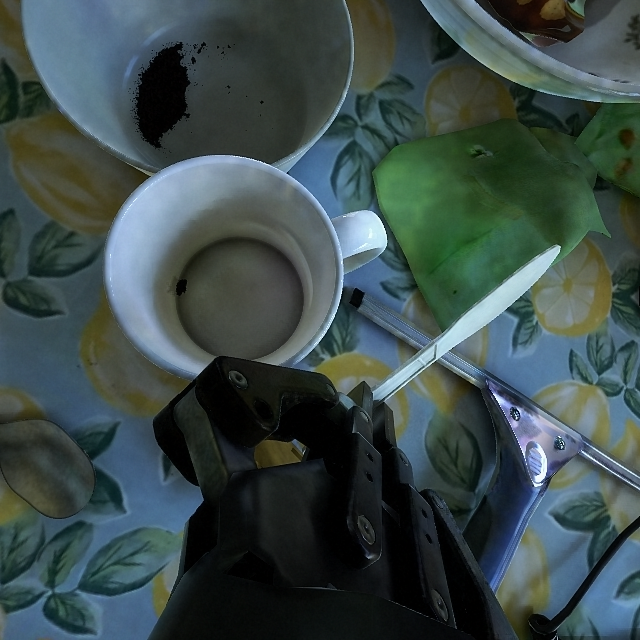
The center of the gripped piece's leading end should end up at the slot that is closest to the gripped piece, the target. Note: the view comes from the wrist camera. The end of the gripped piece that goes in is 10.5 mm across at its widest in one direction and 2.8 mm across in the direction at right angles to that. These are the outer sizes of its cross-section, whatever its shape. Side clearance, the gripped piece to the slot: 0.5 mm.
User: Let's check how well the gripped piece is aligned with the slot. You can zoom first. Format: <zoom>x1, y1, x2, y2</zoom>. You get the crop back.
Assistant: <zoom>240, 390, 340, 490</zoom>
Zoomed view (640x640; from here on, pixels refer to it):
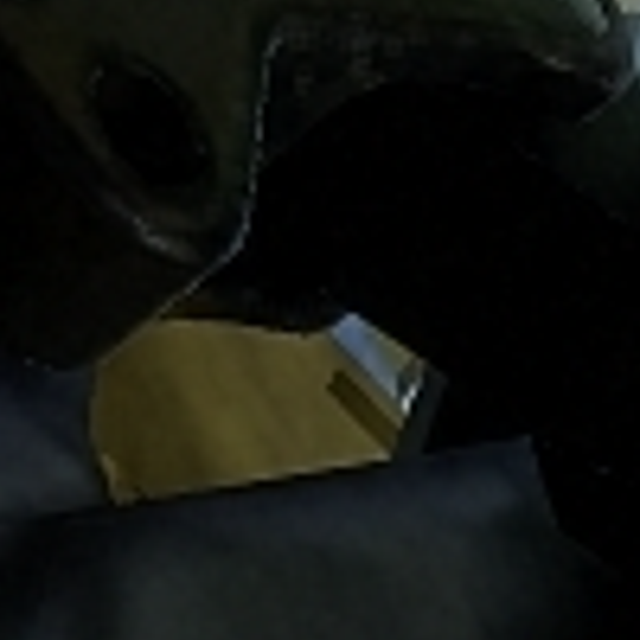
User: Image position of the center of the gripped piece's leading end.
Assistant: [404, 402]
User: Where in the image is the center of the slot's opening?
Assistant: [378, 425]
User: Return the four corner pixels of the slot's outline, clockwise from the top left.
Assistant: [336, 364], [429, 459], [421, 486], [326, 390]
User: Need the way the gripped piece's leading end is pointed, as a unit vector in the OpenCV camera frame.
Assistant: [-0.72, 0.64, 0.25]
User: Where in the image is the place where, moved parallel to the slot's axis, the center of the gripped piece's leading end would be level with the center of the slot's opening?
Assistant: [386, 416]
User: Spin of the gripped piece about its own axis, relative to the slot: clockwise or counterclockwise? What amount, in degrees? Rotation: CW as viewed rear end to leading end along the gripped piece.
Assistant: Counterclockwise, 25 deg
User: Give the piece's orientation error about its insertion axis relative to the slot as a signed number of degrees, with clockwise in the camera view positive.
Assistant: -25°
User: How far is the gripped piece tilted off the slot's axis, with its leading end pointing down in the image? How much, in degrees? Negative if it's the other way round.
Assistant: 0
